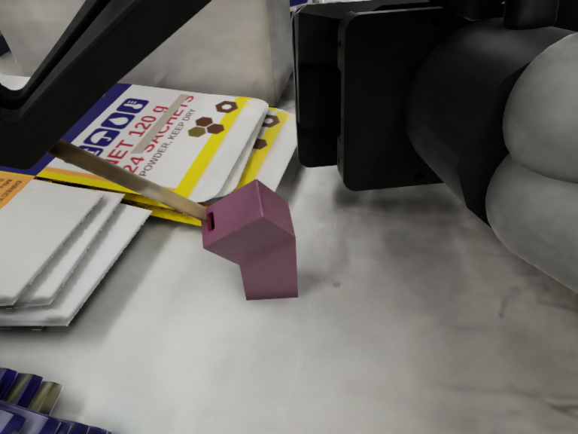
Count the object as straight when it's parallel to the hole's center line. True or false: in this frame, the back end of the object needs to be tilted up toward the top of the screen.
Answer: True

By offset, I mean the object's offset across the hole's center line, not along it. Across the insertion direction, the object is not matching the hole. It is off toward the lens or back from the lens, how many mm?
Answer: Back from the lens, 4 mm.

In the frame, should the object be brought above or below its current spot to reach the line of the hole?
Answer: Below

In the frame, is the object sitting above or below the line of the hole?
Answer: Above

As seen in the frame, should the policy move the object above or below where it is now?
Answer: Below

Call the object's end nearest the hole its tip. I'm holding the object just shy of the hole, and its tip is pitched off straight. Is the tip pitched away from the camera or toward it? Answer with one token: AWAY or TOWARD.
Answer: TOWARD
